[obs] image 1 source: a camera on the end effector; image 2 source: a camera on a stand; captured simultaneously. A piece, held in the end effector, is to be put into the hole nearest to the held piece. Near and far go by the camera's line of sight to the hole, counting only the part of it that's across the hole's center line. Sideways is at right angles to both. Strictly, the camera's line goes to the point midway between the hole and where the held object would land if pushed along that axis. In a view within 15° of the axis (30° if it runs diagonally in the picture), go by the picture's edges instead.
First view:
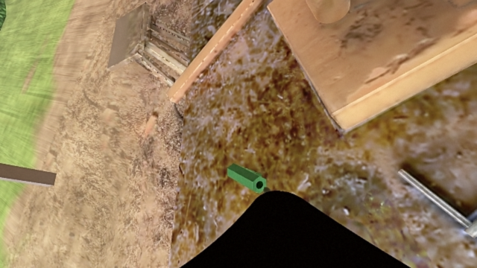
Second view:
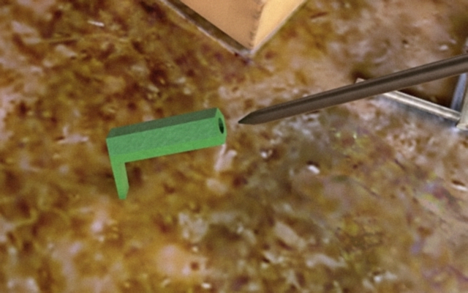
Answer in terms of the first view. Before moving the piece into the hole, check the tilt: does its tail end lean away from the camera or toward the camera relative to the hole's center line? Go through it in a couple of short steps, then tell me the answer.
Leading end at (264, 187)
10 mm back along its center line: (267, 191)
If it were straight, that would be at (271, 191)
The difference has a component of 3.6 px toward the camera
At about 1.08 px/mm, that's 3.6 / 1.08 = 3.3 mm
Its tail end leans asin(3.3 / 10) = 19° that way, so its leading end points away from the camera
Answer: toward
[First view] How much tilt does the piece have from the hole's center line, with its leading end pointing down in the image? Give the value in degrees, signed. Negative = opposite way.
-9
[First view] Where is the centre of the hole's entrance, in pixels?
(259, 184)
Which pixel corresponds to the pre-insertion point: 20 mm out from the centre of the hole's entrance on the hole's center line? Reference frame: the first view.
(274, 192)
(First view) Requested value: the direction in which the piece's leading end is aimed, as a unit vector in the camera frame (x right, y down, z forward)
[-0.11, -0.10, 0.99]
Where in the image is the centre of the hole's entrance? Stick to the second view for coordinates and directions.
(221, 125)
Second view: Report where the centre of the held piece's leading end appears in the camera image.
(238, 122)
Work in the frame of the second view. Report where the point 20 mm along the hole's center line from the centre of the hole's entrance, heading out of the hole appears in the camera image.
(271, 116)
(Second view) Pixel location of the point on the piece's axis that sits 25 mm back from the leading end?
(293, 108)
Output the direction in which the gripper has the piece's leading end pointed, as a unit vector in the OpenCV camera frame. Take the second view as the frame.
[-0.79, 0.18, 0.59]
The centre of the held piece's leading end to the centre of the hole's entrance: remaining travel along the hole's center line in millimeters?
7.1 mm
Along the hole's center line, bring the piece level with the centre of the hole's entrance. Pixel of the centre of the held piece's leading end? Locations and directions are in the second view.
(221, 125)
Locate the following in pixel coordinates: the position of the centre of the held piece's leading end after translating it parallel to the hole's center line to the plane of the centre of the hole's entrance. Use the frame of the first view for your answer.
(259, 185)
